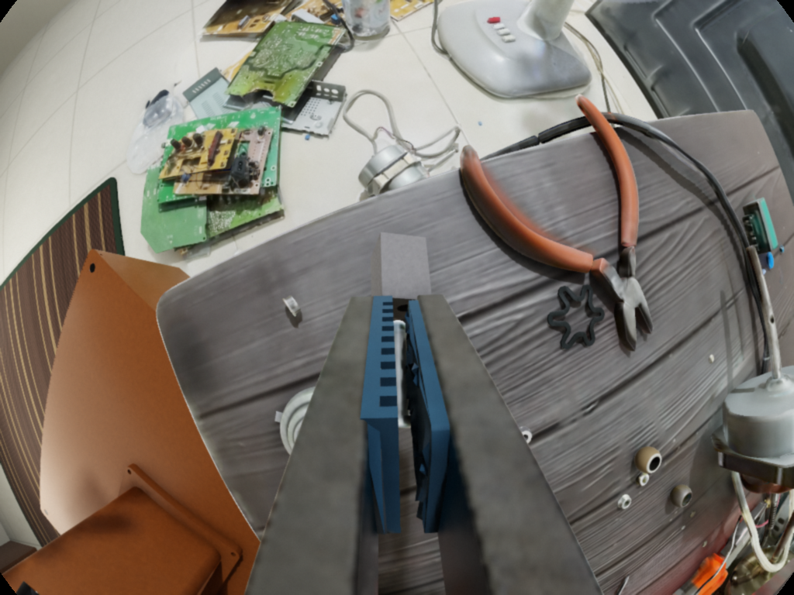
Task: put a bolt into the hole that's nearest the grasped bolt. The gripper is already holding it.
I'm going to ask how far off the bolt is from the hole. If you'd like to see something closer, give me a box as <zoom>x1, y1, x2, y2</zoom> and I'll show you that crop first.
<zoom>290, 250, 530, 490</zoom>
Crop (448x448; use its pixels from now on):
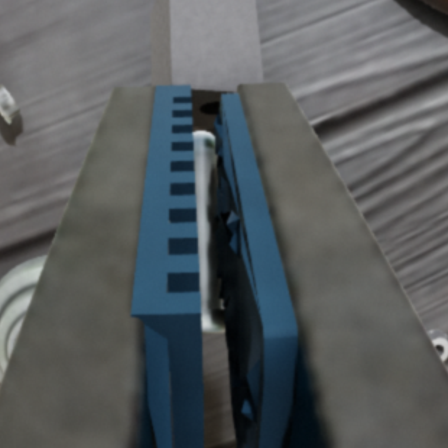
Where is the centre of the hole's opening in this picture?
(216, 108)
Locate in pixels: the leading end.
(200, 134)
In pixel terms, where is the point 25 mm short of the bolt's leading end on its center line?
(205, 324)
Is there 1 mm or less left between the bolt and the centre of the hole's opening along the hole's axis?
no
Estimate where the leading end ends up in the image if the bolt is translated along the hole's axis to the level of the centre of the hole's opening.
(198, 96)
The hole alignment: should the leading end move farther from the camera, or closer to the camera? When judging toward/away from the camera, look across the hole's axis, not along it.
farther
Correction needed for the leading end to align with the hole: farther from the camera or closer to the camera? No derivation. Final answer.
farther
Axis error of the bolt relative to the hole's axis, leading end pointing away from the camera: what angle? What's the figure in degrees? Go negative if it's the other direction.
0
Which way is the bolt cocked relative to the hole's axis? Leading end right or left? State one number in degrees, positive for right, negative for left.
1
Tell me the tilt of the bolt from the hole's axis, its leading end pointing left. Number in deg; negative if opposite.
-1
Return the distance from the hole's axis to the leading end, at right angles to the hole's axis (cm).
0.5 cm
